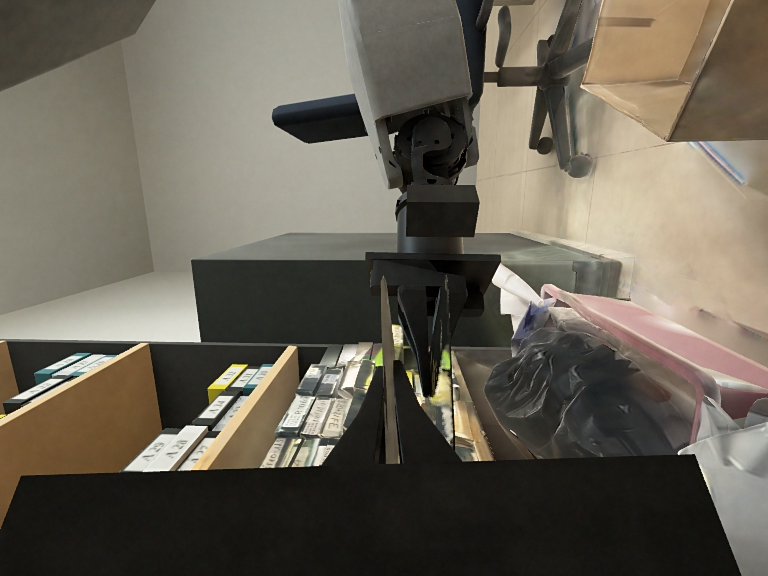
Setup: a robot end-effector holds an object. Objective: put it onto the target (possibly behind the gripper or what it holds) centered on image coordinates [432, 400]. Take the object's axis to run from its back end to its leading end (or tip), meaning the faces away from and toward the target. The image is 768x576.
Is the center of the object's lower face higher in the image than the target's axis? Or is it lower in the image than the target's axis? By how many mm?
3.6 mm higher
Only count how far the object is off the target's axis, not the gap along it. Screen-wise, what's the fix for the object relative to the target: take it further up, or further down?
Take it further down on the screen.
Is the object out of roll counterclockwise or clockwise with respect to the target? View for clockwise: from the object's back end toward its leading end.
clockwise
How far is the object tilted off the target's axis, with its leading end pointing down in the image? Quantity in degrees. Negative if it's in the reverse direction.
-3
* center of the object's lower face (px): (395, 393)
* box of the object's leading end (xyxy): [387, 278, 399, 524]
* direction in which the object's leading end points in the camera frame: [1.00, -0.05, -0.03]
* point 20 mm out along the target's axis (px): (401, 399)
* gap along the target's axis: 23.4 mm
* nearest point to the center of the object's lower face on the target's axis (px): (395, 399)
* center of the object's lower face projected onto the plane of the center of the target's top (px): (433, 394)
